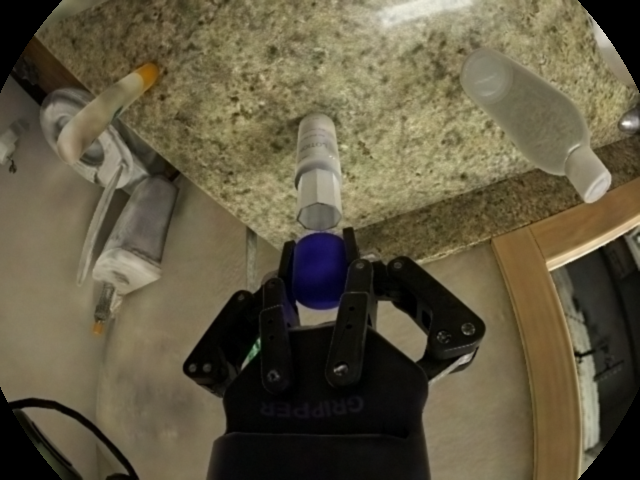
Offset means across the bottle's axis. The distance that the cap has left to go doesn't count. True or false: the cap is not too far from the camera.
False

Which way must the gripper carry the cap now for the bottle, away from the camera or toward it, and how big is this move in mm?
Toward the camera, 15.0 mm.

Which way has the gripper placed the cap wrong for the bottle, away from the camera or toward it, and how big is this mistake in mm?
Away from the camera, 15.0 mm.

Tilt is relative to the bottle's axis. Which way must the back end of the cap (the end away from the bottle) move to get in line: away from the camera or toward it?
Away from the camera

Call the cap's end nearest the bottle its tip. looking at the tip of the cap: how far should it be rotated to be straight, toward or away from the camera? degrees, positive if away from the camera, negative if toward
-13°

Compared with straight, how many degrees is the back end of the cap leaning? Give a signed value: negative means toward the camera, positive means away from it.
-13°
